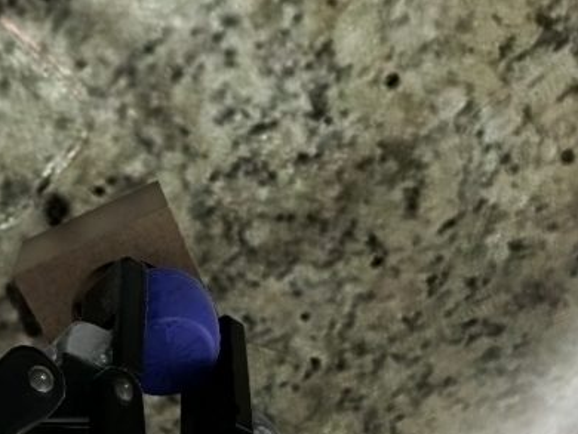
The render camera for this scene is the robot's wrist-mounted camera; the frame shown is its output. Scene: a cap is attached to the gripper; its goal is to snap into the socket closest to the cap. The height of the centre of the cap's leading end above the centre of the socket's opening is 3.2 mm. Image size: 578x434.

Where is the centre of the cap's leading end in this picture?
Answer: (157, 308)
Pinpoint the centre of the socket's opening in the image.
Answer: (126, 310)
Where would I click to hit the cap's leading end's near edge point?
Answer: (151, 265)
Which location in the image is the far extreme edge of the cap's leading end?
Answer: (164, 348)
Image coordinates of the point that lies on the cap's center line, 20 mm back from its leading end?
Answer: (166, 351)
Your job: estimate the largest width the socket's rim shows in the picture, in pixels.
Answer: 109 px
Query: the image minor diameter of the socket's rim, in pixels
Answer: 98 px
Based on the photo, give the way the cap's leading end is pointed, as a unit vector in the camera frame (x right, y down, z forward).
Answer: [-0.15, -0.42, 0.89]
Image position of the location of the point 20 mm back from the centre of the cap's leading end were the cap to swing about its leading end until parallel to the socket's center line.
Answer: (165, 341)
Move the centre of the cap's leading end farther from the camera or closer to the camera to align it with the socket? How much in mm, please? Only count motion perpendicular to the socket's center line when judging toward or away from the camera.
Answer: farther, 0.3 mm
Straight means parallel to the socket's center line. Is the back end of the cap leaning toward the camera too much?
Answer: No
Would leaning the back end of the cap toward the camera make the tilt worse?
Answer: No
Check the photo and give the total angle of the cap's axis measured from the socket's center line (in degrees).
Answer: 10°
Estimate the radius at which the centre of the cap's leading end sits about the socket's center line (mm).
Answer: 9.4 mm
